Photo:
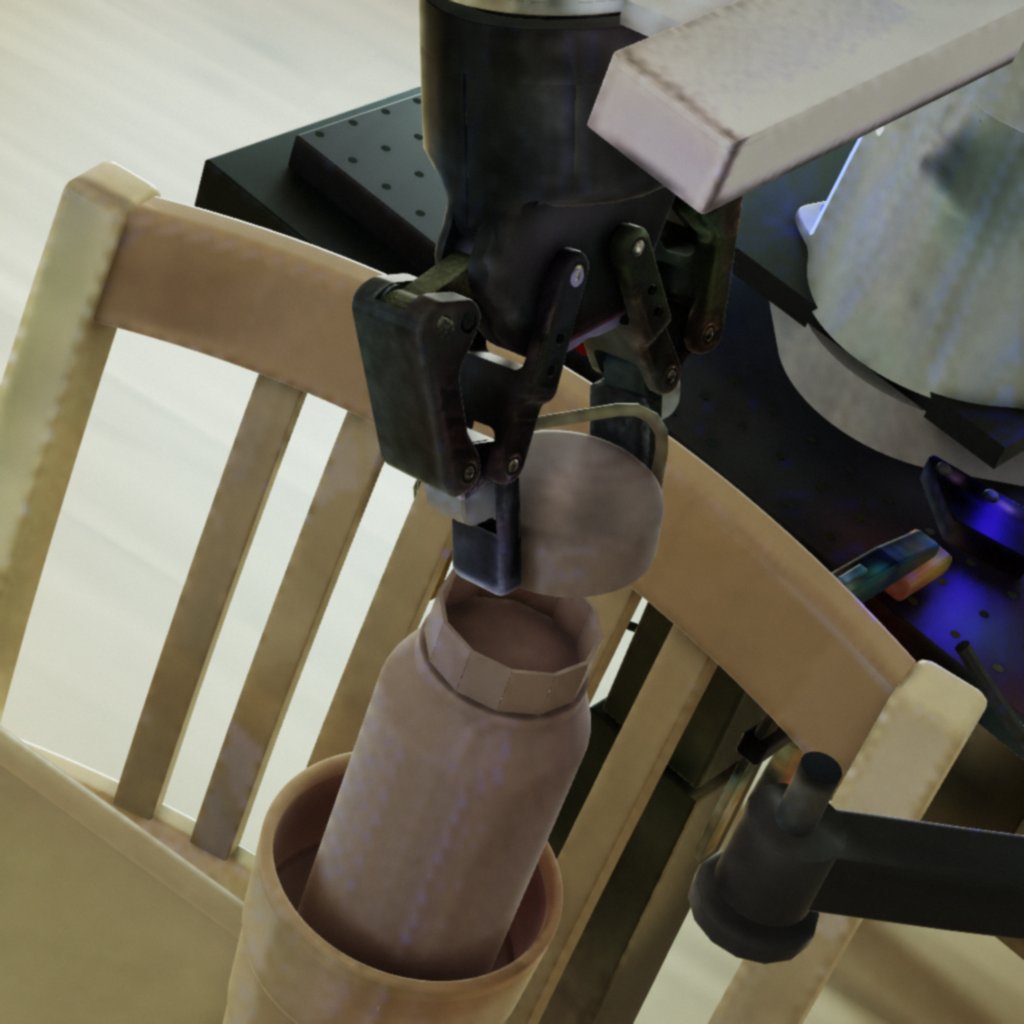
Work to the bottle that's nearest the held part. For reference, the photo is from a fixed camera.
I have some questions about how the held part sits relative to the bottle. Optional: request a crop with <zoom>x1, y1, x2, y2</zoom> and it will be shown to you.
<zoom>370, 330, 840, 800</zoom>
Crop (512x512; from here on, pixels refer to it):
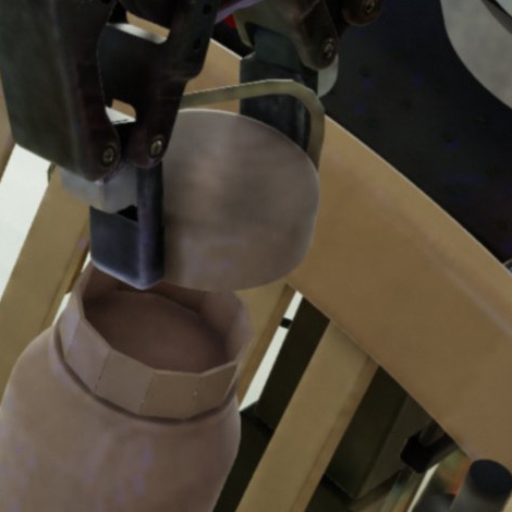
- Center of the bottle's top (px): (164, 309)
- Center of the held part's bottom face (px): (204, 224)
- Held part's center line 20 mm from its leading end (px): (214, 165)
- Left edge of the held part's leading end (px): (100, 199)
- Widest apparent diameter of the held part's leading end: 217 px
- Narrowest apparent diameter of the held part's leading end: 130 px
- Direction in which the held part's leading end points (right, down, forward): [-0.11, 0.79, 0.60]
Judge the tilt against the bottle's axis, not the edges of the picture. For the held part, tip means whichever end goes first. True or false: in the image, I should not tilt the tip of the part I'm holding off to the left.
False
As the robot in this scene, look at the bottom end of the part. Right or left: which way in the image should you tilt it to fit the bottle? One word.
left
